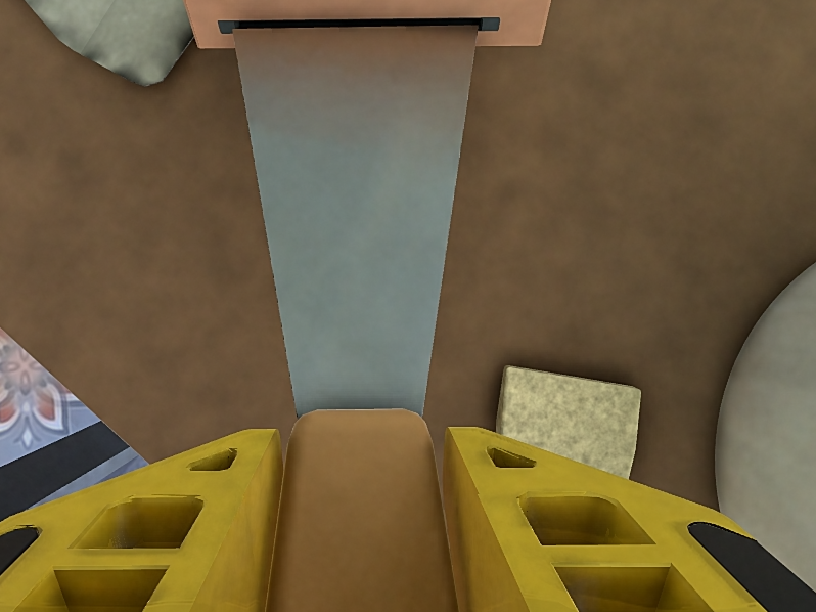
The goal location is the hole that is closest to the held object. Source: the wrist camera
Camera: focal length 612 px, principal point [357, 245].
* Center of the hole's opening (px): [356, 25]
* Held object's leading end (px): [355, 29]
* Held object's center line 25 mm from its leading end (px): [356, 97]
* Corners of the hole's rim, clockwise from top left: [233, 21], [483, 18], [481, 30], [236, 32]
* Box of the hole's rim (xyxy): [233, 18, 483, 32]
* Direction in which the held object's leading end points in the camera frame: [-0.01, -0.82, 0.57]
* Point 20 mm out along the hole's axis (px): [352, 77]
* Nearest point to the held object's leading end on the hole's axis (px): [356, 30]
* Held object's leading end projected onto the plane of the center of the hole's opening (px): [355, 24]
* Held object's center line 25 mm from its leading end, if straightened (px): [349, 96]
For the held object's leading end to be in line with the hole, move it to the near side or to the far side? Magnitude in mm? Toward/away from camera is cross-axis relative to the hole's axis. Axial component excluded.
0.4 mm to the far side
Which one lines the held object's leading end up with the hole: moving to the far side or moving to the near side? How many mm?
0.4 mm to the far side
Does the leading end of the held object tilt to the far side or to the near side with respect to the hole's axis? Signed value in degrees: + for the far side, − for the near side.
0
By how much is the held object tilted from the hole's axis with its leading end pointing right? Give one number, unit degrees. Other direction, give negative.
-4
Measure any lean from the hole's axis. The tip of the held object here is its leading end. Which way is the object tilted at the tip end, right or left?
Left
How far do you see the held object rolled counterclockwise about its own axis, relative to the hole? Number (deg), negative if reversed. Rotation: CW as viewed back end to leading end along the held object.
-2
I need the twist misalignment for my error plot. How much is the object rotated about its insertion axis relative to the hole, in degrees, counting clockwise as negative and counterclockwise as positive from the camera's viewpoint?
-2°
